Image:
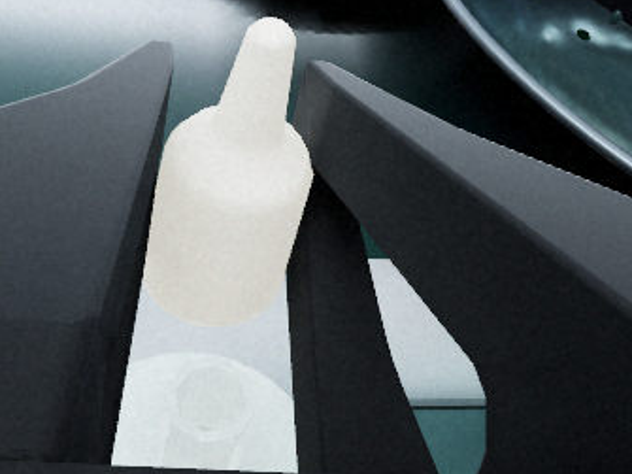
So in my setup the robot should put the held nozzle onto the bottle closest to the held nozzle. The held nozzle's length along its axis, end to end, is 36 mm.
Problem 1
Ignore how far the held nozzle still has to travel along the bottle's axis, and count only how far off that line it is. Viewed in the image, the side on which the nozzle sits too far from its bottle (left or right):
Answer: Left

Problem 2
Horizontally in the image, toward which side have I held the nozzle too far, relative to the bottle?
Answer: The left.

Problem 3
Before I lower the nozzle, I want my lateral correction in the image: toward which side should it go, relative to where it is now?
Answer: The right.

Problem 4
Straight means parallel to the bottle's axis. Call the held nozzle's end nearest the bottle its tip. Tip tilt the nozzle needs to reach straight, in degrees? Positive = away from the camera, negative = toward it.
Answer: +2°

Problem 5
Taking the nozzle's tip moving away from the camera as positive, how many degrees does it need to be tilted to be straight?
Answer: 2°

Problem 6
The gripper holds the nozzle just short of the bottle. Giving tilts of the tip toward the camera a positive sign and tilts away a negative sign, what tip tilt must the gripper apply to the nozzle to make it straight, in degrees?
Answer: -2°
